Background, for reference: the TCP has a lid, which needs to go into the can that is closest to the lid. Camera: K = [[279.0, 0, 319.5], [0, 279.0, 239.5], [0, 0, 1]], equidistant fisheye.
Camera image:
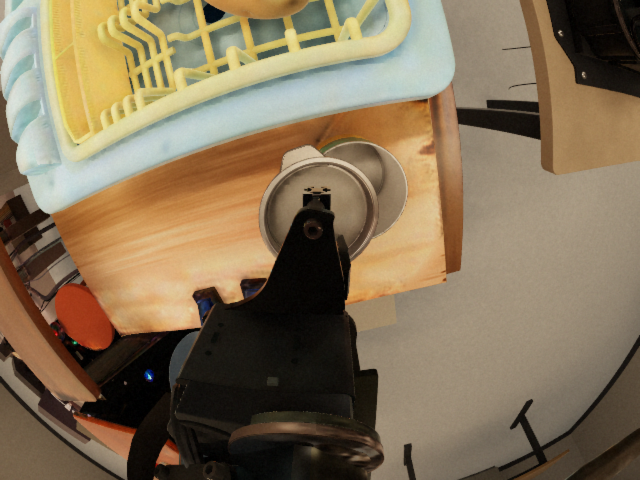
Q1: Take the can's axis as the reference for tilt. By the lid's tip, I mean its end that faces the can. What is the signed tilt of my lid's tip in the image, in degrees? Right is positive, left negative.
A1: -10°

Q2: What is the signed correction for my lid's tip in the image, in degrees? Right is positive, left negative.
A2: 10°

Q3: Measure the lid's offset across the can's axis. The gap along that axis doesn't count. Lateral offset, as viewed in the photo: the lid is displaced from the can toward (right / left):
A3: Left
